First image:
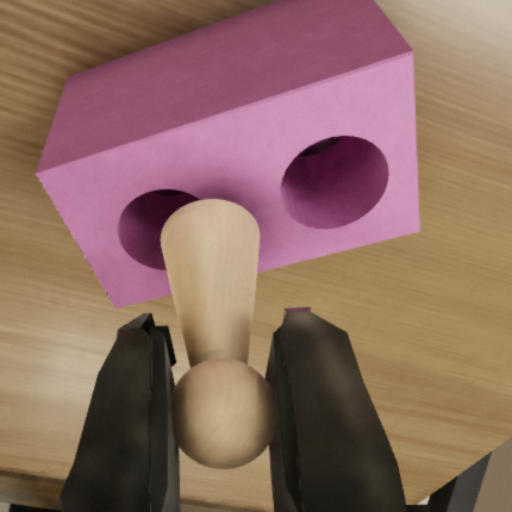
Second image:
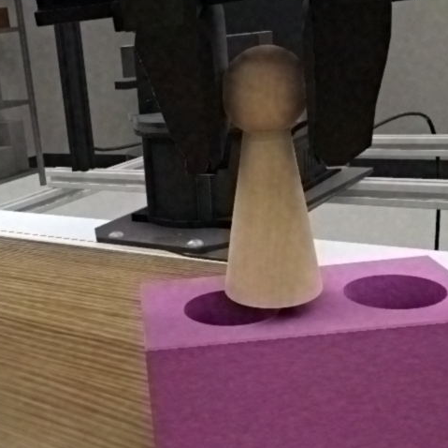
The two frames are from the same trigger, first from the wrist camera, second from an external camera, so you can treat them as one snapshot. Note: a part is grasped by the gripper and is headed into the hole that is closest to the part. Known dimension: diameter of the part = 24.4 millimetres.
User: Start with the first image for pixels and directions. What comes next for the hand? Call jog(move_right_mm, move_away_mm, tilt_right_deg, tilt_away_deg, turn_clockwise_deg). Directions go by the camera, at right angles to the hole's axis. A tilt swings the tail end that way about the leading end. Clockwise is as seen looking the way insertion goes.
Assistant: jog(-10.6, 1.0, 0, -3, 0)
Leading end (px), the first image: (210, 239)
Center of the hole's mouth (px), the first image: (167, 232)
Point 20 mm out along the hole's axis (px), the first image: (166, 285)
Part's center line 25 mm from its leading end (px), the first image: (215, 314)
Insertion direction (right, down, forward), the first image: [0.00, -0.72, 0.69]
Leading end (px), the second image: (273, 288)
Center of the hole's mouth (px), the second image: (231, 306)
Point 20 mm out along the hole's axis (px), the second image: (227, 233)
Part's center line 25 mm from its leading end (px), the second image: (269, 194)
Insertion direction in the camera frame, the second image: [0.11, 0.95, 0.29]
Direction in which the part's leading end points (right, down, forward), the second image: [0.12, 0.93, 0.34]
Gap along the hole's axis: 4.7 mm
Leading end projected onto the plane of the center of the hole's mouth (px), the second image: (273, 305)
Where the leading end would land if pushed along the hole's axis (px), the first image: (209, 227)

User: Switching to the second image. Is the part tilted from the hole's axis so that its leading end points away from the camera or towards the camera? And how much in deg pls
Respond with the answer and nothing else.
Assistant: 2.7° away

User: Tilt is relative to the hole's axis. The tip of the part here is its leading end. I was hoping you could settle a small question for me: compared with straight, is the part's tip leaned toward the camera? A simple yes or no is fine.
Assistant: No
